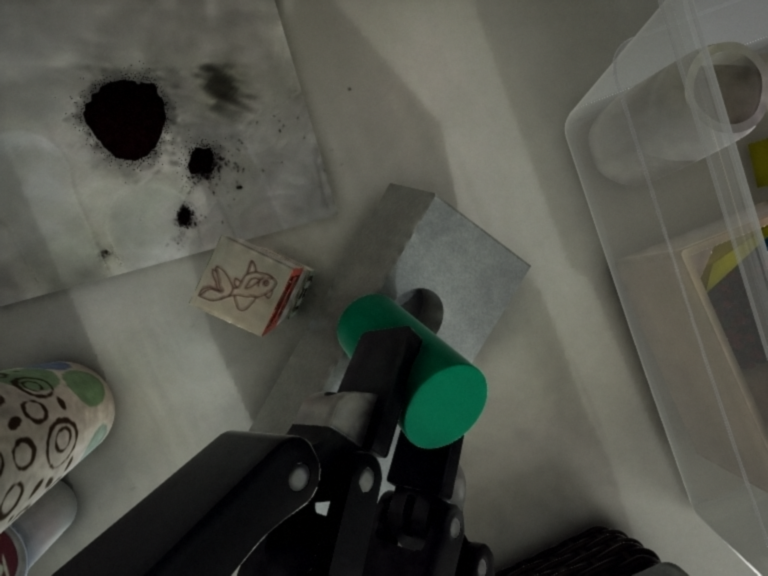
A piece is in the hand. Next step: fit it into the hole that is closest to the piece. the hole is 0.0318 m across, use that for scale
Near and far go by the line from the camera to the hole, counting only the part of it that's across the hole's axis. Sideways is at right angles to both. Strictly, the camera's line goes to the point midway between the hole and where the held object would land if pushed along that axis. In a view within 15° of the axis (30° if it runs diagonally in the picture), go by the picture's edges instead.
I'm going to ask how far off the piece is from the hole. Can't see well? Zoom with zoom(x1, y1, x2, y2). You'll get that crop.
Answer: zoom(220, 190, 540, 510)
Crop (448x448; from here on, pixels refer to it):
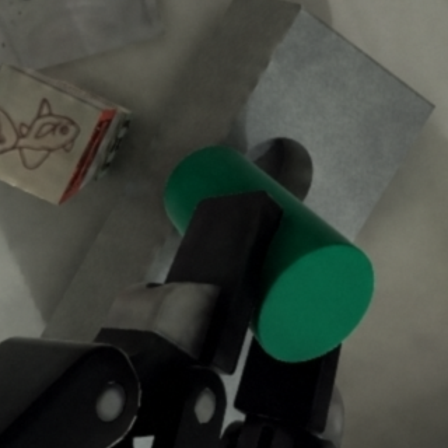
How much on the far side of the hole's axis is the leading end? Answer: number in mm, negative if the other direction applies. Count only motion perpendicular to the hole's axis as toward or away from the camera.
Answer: -18
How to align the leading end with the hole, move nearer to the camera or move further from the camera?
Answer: further
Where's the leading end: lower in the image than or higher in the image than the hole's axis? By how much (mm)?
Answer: lower, 14 mm
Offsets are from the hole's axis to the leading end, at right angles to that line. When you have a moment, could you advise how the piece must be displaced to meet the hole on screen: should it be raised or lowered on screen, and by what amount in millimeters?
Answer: Raised, 14 mm
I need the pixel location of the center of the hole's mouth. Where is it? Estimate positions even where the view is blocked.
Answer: (271, 183)
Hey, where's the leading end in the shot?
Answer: (209, 189)
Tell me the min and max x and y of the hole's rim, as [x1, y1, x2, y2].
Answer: [227, 137, 312, 227]
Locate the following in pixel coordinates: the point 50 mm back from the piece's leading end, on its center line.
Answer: (292, 282)
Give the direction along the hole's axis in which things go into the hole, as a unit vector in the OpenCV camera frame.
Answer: [-0.42, -0.32, 0.85]
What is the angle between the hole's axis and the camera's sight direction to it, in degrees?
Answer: 39 degrees
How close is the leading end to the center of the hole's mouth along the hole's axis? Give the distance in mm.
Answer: 2 mm
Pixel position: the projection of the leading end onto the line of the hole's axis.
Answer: (274, 186)
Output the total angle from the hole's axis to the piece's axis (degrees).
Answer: 1 degree
